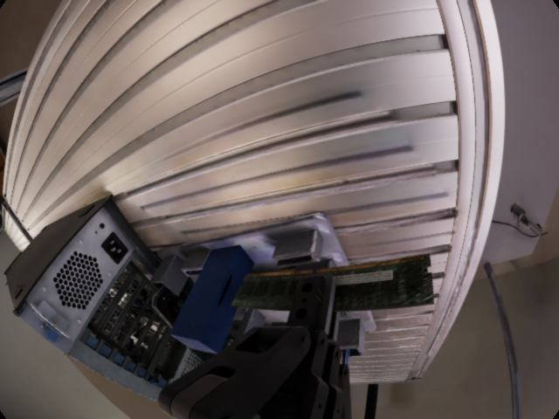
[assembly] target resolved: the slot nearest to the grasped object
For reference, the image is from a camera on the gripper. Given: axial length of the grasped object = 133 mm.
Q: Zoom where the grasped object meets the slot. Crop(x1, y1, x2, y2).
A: crop(180, 179, 420, 419)
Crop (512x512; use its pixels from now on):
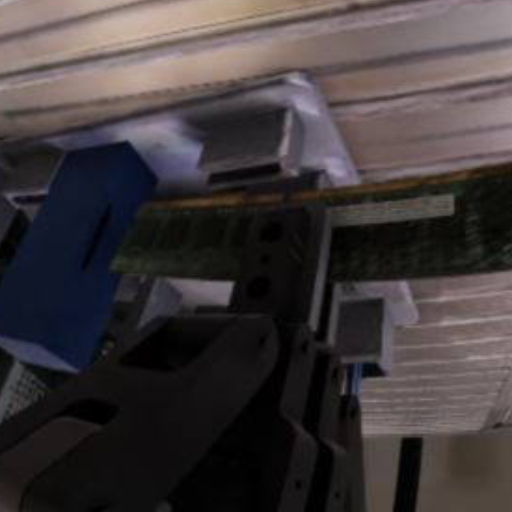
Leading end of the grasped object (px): [126, 236]
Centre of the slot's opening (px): [97, 236]

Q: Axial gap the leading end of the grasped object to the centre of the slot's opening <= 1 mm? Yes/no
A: No
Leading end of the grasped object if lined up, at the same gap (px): [126, 235]
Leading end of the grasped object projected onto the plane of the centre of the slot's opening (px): [97, 237]

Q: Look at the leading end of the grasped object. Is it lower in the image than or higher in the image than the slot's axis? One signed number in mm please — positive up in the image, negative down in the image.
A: 0

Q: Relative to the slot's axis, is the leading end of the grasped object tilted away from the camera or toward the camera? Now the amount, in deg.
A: Away, 7 degrees

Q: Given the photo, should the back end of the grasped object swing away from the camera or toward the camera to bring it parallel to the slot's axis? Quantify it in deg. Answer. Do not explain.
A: Away, 7 degrees

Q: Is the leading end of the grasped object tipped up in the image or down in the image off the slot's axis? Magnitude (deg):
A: Up, 3 degrees
